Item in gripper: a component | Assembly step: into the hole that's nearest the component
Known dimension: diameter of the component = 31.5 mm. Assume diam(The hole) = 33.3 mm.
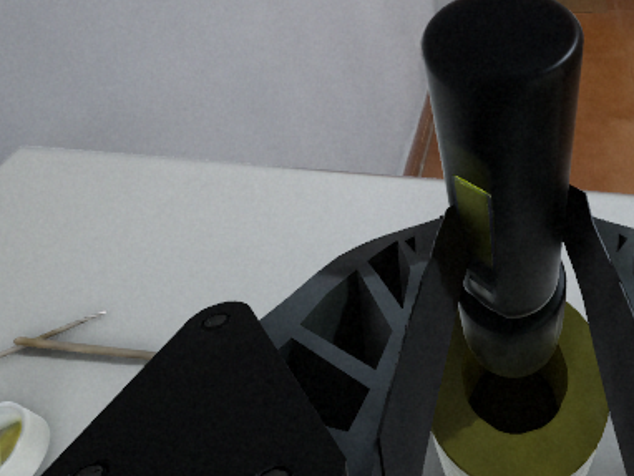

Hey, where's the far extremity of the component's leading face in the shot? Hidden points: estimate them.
[512, 280]
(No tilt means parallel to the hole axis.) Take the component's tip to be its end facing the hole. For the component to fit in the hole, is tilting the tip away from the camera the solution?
No
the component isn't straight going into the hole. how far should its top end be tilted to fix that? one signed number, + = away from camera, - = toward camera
+3°
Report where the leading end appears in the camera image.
[511, 325]
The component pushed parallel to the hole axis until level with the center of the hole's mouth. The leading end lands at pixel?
[511, 333]
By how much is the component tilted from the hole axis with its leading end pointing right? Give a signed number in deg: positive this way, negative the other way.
1
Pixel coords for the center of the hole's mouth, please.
[514, 370]
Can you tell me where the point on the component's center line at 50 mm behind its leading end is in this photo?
[508, 248]
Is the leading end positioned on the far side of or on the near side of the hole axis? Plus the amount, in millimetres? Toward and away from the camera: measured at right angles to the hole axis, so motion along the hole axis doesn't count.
Far side, 11.2 mm
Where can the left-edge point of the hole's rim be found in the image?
[461, 367]
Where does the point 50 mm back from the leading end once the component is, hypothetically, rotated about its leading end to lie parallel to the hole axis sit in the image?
[512, 239]
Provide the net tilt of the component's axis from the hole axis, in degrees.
3 deg
